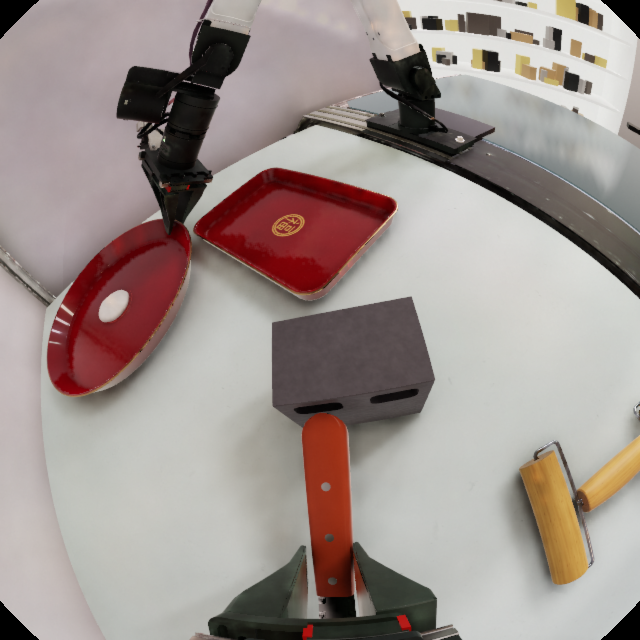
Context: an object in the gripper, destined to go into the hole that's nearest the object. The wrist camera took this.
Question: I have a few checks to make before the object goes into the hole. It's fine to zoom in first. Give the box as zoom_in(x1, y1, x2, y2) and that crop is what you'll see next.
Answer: zoom_in(190, 340, 400, 550)
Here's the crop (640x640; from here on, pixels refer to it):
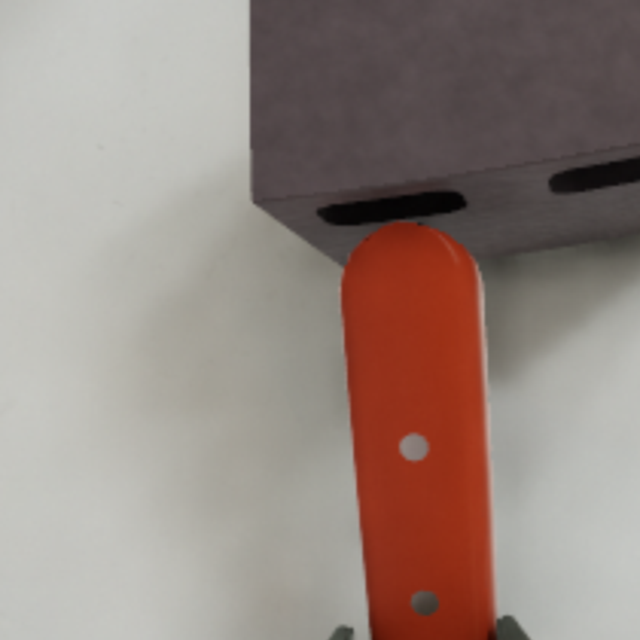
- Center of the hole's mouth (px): [392, 209]
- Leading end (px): [407, 226]
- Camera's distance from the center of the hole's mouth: 17.8 cm
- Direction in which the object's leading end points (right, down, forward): [-0.06, -0.89, 0.45]
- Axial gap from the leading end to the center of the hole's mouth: 3.7 mm
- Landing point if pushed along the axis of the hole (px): [405, 208]
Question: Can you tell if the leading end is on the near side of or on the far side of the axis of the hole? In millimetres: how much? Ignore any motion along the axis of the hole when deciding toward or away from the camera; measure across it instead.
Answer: Can't tell exactly from this view: probably between 7.0 mm to the near side and 3.0 mm to the far side. I'd look again from closer, or from another side.
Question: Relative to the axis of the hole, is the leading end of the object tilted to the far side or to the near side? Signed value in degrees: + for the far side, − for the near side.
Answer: -6
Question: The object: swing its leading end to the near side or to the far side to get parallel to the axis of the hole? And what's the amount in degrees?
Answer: Far side, 6 degrees
